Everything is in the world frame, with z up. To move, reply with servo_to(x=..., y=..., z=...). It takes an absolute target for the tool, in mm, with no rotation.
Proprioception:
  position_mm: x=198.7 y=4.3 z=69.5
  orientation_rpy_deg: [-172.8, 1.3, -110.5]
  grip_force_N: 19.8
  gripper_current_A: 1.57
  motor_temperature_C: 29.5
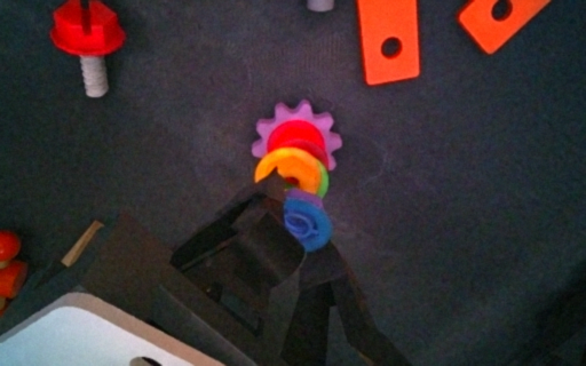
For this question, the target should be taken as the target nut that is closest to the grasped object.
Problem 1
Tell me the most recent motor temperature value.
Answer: 29.5 C
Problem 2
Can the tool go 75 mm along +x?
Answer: servo_to(x=273.7, y=4.3, z=69.5)
